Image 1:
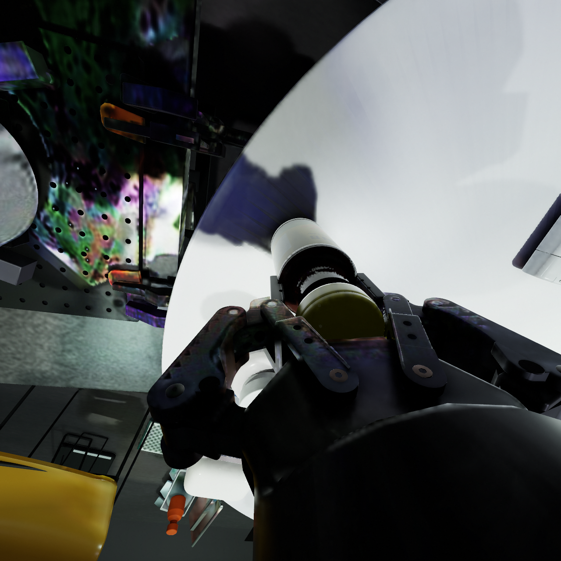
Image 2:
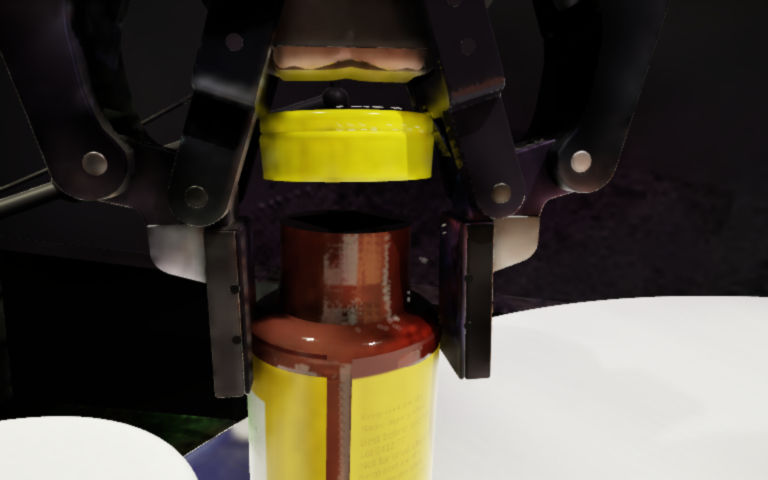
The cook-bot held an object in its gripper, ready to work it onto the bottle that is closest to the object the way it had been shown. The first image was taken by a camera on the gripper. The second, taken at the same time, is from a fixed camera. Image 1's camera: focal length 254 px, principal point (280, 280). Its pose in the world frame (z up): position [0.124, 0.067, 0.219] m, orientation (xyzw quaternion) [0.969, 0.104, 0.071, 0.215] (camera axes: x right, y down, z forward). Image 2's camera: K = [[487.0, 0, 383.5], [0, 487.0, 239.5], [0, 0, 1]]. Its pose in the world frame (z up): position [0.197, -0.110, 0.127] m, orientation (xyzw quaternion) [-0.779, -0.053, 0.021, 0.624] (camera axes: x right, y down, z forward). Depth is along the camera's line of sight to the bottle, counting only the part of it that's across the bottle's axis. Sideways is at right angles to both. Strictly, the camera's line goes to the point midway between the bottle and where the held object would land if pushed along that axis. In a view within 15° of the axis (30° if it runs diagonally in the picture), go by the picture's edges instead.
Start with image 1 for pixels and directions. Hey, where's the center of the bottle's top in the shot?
(328, 304)
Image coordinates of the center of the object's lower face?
(334, 318)
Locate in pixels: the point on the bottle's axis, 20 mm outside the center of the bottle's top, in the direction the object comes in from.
(339, 326)
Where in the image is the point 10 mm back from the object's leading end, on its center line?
(339, 330)
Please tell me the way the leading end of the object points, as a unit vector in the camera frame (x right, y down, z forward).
[-0.06, -0.39, 0.92]
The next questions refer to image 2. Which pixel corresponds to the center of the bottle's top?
(346, 220)
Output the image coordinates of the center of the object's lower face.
(348, 176)
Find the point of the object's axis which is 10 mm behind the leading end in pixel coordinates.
(347, 134)
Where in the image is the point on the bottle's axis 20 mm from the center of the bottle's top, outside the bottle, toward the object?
(347, 137)
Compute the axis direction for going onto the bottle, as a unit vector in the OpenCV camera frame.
[-0.03, 0.98, 0.22]
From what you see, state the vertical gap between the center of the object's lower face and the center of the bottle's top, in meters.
0.011
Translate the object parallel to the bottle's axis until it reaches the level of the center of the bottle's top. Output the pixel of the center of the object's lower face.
(347, 221)
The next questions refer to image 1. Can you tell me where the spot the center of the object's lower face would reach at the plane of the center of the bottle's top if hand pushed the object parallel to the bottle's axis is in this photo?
(328, 307)
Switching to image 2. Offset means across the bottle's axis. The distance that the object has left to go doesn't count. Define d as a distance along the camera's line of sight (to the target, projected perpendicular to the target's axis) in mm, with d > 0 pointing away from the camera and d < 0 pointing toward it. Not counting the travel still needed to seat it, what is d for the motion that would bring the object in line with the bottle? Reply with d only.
2
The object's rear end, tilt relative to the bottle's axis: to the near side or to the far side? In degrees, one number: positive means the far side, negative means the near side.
2
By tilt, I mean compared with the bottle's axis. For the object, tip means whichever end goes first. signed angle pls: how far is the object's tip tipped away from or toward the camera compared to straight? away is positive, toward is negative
-2°
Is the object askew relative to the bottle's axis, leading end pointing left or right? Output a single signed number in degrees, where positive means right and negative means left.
2
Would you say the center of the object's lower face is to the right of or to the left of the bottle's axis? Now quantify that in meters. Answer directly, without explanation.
0.000 m
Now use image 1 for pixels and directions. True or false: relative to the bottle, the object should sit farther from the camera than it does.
False
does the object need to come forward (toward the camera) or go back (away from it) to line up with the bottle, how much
forward, 2 mm
